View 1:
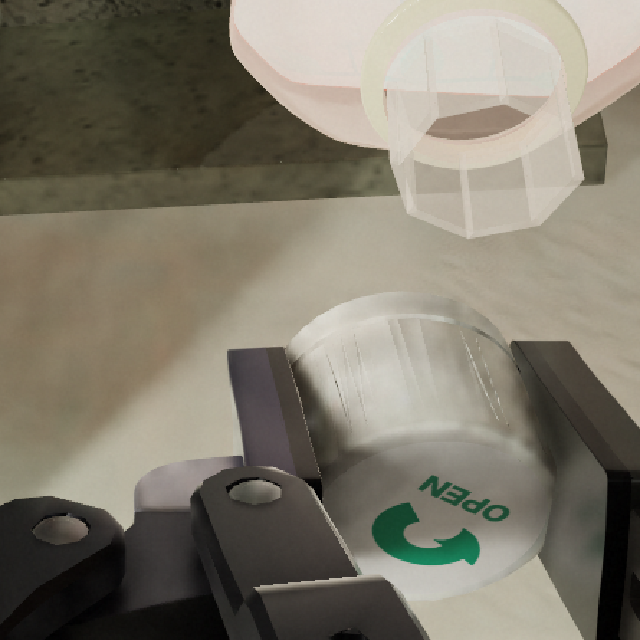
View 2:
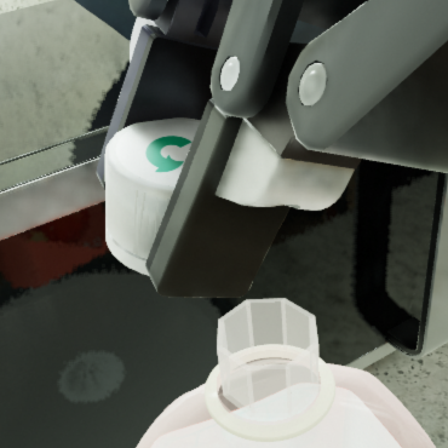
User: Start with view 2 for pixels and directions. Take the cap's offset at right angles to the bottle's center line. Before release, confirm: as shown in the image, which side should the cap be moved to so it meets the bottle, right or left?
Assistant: Right
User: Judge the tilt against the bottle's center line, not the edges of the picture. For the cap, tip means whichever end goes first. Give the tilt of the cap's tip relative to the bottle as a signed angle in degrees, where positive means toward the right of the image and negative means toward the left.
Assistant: -9.3°
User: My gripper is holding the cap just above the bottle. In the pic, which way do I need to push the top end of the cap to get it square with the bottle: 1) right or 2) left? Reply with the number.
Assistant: 2
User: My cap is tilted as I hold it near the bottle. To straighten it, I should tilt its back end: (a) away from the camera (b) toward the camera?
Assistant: a
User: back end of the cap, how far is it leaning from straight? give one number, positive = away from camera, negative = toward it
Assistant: -4.3°
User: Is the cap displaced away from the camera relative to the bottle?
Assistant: Yes
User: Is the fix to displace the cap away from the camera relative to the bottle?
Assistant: No
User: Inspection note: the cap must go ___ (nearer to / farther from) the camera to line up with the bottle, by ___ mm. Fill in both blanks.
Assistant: Nearer to, 6.6 mm
